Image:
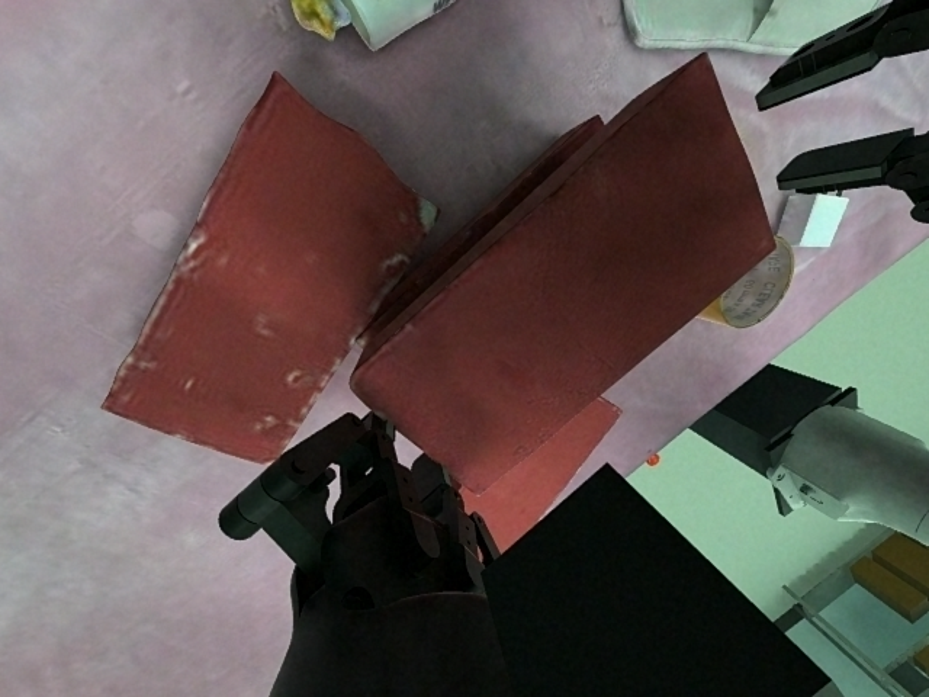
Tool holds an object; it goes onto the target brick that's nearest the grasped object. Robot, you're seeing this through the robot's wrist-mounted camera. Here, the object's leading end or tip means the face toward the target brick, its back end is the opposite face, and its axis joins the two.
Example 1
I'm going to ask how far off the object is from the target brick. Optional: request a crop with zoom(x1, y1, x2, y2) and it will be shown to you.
zoom(270, 0, 800, 530)
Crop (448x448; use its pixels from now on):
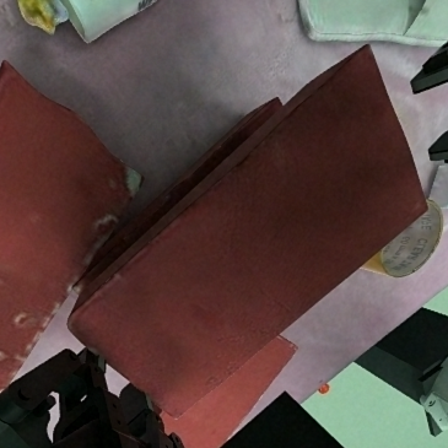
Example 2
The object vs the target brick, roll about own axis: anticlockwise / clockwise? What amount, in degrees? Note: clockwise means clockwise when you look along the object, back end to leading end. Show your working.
Across its leading end, its midline runs from (123, 342) to (340, 149)
Matched to the target brick, that would run from (121, 340) to (341, 152)
So it's rolled about 1° anticlockwise
Answer: anticlockwise, 1°
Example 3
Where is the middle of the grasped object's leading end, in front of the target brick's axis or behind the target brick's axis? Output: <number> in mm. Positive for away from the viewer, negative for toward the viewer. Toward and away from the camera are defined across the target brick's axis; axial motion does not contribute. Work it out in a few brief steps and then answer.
Leading end at (227, 250), target brick at (209, 244)
Gap along the axis ≈ 25.3 mm
Pushed straight on, it lands at (214, 245)
Its miss has a component of 5.6 px away from the viewer
Scale that way ≈ 0.97 px/mm
Offset = 5.6 / 0.97 = 5.8 mm
Answer: 5.8
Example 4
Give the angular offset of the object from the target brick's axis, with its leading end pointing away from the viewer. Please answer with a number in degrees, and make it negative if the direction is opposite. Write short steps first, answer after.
If it were straight, the object would be seen about 29° from end-on
It's seen about 25° from end-on
Its back end leans 29 - 25 = 4° toward the viewer, so its leading end points away from the viewer
Answer: 4
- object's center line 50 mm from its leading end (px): (257, 262)
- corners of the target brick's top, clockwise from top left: (65, 285), (280, 91), (331, 209), (153, 363)
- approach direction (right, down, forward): [-0.24, -0.34, 0.91]
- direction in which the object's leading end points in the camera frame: [-0.18, -0.32, 0.93]
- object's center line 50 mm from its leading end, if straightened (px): (261, 264)
